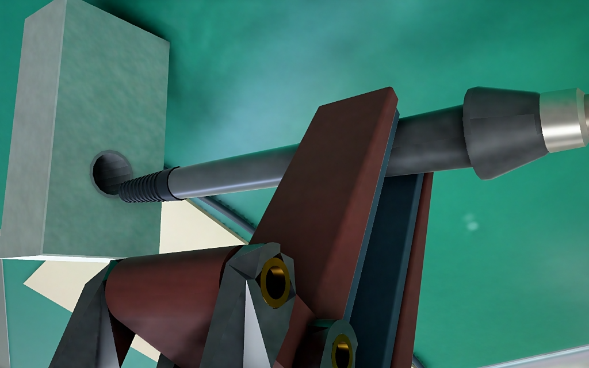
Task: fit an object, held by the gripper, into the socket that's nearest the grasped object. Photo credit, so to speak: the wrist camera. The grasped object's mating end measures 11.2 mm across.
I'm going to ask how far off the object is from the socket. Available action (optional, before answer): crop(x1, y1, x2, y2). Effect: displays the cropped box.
crop(70, 130, 210, 270)
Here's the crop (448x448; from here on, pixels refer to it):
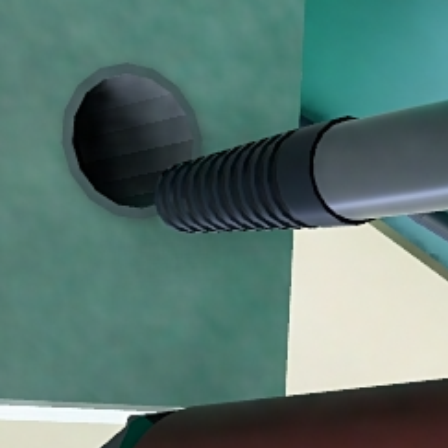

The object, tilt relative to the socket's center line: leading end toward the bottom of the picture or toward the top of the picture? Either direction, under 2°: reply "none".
none

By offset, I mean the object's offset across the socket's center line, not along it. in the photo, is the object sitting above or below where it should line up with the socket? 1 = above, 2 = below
2

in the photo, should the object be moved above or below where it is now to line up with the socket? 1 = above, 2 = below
1

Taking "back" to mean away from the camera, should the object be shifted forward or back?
back

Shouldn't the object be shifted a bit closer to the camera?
No

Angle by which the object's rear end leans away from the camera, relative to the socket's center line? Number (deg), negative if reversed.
0
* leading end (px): x=181, y=198
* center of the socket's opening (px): x=134, y=140
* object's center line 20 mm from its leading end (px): x=288, y=181
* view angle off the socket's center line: 35°
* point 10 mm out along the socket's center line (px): x=182, y=130
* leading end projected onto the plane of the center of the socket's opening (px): x=112, y=211
